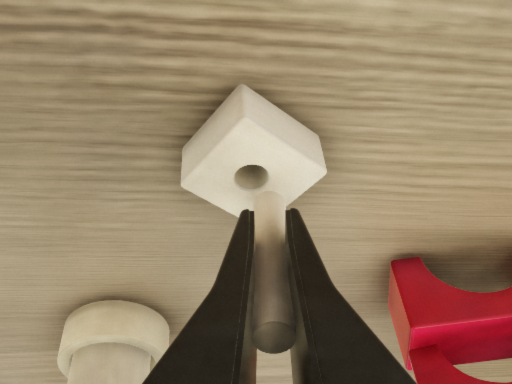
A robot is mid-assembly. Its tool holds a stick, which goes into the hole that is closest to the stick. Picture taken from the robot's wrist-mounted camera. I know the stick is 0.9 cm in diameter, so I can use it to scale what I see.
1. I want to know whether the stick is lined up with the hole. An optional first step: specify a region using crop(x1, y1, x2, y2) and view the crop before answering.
crop(180, 130, 380, 330)
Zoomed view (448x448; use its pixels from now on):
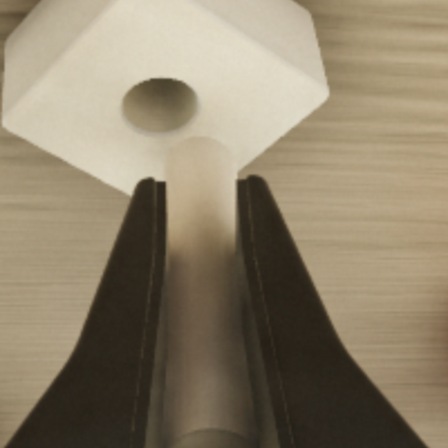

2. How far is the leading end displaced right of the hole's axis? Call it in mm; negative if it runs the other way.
4.0

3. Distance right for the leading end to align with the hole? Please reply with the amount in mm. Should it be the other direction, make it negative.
-4.0

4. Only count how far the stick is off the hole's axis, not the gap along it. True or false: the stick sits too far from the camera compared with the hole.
True

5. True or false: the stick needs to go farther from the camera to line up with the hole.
False

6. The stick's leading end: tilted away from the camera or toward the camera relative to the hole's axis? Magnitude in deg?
Away, 12°

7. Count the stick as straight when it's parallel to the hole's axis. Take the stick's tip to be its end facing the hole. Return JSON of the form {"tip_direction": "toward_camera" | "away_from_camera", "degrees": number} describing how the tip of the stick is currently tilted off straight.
{"tip_direction": "away_from_camera", "degrees": 12}

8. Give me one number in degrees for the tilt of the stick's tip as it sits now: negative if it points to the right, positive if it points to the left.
-3°

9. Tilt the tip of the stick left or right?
Left
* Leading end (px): x=199, y=166
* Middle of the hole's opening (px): x=160, y=109
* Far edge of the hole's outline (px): x=163, y=138
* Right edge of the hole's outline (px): x=199, y=106
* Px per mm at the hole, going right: 8.2
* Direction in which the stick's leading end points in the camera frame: [0.00, -0.52, 0.85]
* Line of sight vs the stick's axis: 33°

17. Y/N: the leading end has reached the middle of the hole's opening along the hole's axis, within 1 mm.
No
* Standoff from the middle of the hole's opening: 5.8 mm
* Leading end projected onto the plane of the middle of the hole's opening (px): x=195, y=134
